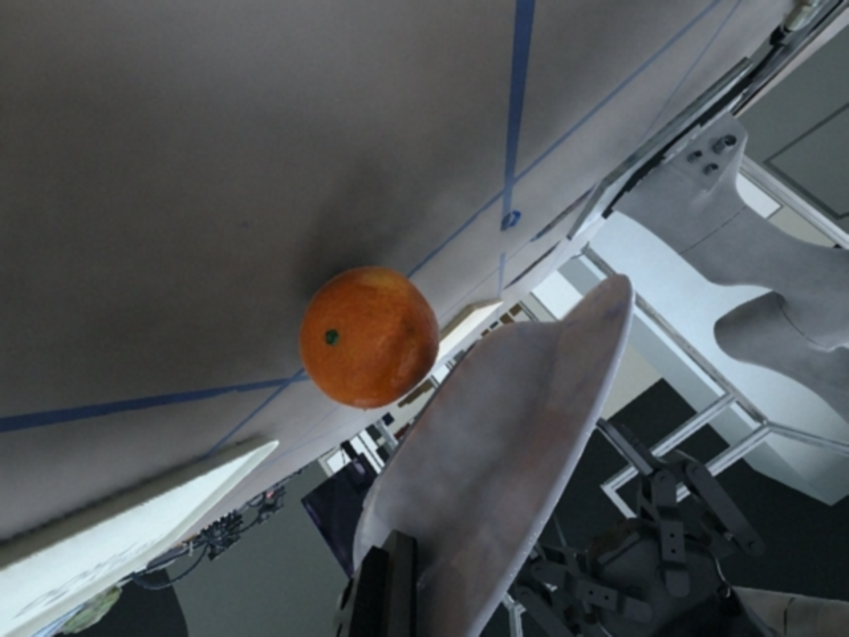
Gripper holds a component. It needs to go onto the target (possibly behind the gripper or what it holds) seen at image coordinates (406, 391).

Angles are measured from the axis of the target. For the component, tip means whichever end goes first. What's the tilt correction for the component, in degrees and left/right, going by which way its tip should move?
15° right
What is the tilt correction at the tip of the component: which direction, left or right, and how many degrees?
Right, 15°
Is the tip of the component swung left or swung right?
It's swung left.
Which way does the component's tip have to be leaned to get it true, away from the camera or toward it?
Toward
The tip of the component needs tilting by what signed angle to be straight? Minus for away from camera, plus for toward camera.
+6°
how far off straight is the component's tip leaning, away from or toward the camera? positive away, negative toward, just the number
+6°
